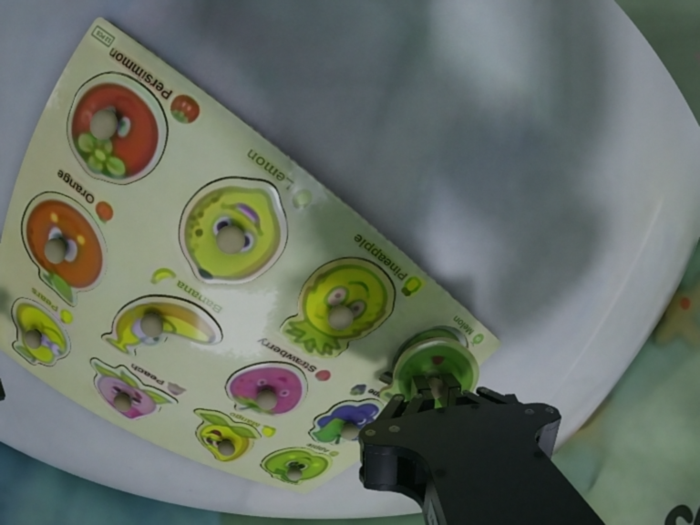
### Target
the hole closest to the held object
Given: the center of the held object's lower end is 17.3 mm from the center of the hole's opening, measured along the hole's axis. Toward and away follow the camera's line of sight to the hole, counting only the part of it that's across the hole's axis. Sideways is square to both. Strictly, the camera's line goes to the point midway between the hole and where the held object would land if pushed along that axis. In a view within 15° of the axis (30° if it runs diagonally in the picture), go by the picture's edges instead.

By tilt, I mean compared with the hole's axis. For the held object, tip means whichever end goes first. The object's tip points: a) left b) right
b

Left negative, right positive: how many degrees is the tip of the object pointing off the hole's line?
4°

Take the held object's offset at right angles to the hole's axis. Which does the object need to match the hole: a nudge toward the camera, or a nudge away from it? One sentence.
It needs a nudge away from the camera.

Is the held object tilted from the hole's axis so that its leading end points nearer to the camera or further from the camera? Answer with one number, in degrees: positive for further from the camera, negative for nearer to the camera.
+17

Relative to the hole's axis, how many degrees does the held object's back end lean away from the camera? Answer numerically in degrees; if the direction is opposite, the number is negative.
-17

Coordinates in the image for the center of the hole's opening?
[425, 365]

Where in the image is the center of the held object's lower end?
[429, 383]

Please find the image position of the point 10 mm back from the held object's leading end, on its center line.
[432, 393]

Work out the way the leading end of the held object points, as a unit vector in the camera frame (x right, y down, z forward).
[0.01, -0.23, 0.97]

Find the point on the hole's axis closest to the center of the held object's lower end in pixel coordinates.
[435, 384]

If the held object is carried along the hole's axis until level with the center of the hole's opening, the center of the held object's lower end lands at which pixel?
[419, 365]
